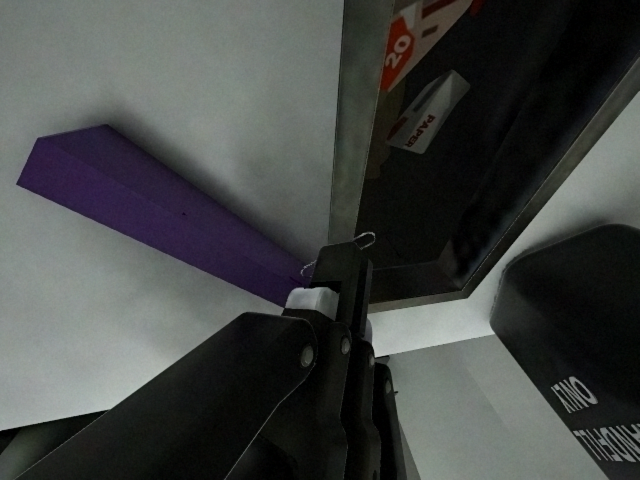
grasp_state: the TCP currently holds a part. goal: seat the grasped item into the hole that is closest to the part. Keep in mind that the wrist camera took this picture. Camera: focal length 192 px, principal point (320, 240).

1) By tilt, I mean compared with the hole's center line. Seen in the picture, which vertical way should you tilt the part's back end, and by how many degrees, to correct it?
Up, 6.3°

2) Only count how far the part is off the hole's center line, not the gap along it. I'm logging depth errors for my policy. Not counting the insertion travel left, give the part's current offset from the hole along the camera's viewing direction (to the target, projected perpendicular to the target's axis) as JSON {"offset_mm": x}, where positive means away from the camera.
{"offset_mm": -2.3}

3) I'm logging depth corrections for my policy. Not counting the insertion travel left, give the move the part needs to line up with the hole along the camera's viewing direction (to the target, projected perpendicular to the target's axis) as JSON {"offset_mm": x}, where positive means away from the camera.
{"offset_mm": 2.3}

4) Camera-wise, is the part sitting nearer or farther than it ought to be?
nearer
